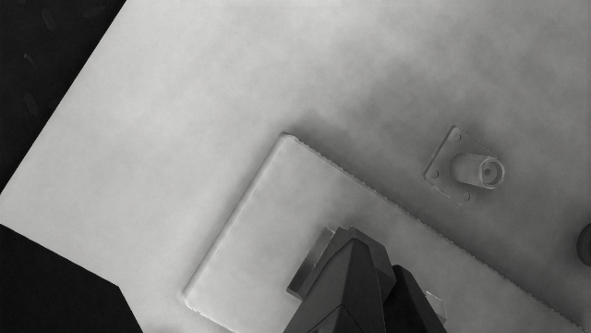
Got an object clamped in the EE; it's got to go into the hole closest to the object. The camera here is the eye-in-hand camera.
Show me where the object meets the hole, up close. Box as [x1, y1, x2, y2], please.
[240, 140, 400, 300]
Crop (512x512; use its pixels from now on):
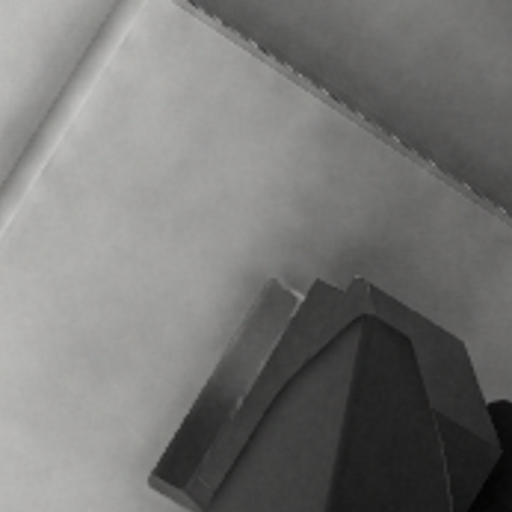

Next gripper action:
Move the object 2.8 mm to the left and 0.8 mm toward the bottom of the picture. Then push it straight in.

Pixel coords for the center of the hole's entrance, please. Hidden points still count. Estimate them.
[246, 401]

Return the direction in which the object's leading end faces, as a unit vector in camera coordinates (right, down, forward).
[-0.30, -0.10, 0.95]

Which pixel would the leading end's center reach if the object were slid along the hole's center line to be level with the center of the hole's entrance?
[278, 389]
